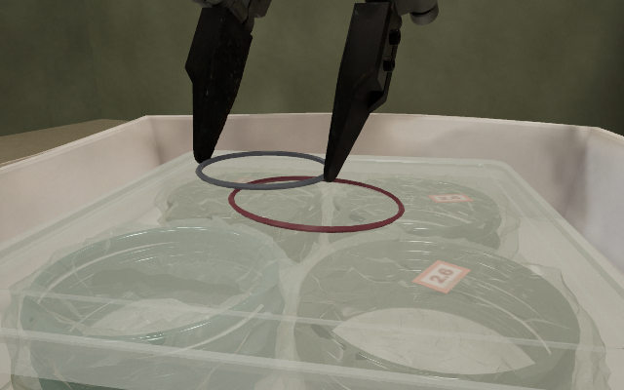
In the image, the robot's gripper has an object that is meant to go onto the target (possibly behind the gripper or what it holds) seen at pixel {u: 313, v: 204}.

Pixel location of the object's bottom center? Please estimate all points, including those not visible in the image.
(265, 170)
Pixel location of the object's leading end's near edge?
(262, 190)
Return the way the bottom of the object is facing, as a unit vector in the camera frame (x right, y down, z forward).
[-0.01, 0.95, 0.31]
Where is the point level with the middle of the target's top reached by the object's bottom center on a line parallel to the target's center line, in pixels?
(266, 179)
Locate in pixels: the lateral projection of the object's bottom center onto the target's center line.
(313, 193)
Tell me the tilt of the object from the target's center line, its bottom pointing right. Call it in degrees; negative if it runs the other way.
-1
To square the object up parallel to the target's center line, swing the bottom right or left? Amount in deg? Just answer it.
1° right
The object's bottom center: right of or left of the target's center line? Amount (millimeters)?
16 mm left
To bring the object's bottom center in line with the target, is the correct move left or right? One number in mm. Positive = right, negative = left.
16
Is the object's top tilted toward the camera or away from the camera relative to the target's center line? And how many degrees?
0°
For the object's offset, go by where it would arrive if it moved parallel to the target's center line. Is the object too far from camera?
Yes
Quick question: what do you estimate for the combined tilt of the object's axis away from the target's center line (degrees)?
1
